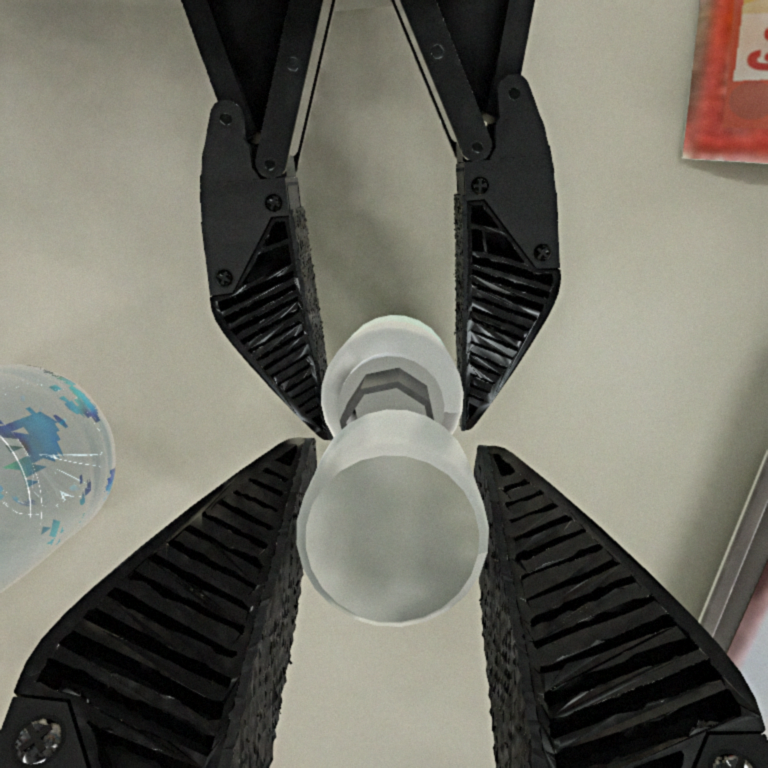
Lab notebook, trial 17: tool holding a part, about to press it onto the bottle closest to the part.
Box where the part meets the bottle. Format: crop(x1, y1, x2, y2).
crop(250, 320, 520, 590)
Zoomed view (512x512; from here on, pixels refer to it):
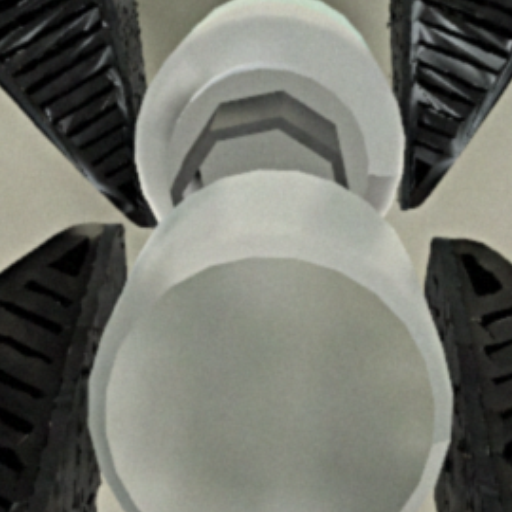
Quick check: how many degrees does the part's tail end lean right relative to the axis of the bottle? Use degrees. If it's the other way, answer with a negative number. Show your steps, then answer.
Leading end at [273, 314]
20 mm back along its center line: [270, 387]
If it were straight, that would be at [270, 388]
The difference has a component of 0.1 px right
At about 12.91 px/mm, that's 0.1 / 12.91 = 0.0 mm
Its tail end leans asin(0.0 / 20) = 0° that way
So: 0
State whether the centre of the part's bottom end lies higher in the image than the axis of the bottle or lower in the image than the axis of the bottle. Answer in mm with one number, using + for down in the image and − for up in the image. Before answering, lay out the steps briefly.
Leading end at [273, 314], bottle at [262, 208]
Gap along the axis ≈ 32.5 mm
Pushed straight on, it lands at [277, 233]
Its miss has a component of 25.2 px down in the image
Scale that way ≈ 8.47 px/mm
Offset = 25.2 / 8.47 = 3.0 mm
So: 3.0
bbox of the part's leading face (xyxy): [128, 169, 421, 453]
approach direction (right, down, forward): [0.03, -0.15, 0.99]
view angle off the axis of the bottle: 12°
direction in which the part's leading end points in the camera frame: [0.03, -0.14, 0.99]
